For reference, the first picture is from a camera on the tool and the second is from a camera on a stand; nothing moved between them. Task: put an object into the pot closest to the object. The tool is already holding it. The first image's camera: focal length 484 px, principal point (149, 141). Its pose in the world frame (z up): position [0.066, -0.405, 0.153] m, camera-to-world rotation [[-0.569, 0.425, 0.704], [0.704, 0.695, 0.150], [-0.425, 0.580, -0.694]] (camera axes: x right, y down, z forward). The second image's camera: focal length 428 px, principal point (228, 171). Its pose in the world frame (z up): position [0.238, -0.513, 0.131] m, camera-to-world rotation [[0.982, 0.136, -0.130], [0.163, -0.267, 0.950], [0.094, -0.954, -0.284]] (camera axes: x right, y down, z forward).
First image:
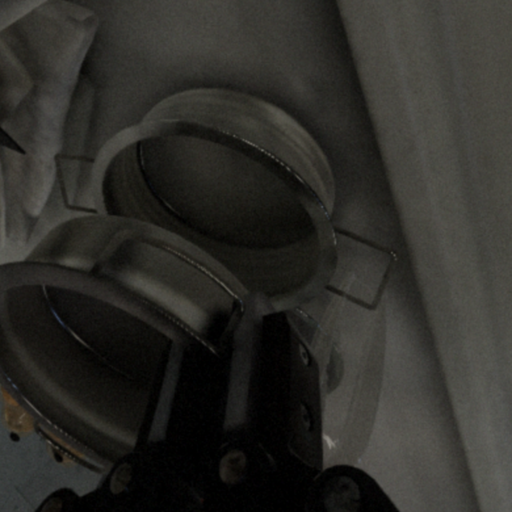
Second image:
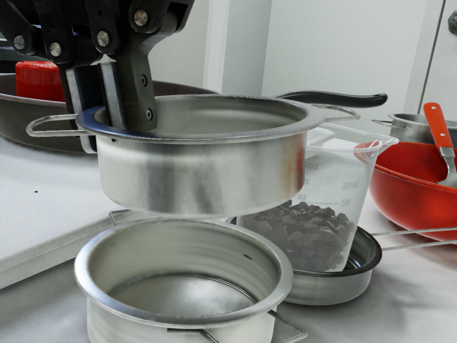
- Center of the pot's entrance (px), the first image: (201, 229)
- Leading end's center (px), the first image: (146, 312)
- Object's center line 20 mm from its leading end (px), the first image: (119, 363)
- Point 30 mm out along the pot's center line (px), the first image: (170, 291)
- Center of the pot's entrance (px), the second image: (187, 257)
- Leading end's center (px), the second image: (204, 180)
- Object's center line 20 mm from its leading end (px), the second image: (203, 134)
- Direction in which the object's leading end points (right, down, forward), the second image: [0.00, 0.95, 0.31]
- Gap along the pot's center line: 39 mm
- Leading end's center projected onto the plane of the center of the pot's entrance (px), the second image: (197, 261)
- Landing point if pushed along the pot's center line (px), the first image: (189, 230)
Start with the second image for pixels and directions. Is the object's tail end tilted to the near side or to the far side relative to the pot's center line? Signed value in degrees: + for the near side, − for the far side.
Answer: 1.3
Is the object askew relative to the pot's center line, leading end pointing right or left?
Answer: Right
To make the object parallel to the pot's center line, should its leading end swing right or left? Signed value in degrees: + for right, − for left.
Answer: -5.6
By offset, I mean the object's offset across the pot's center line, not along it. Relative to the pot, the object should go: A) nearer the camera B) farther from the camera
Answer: B
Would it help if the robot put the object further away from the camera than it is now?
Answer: Yes
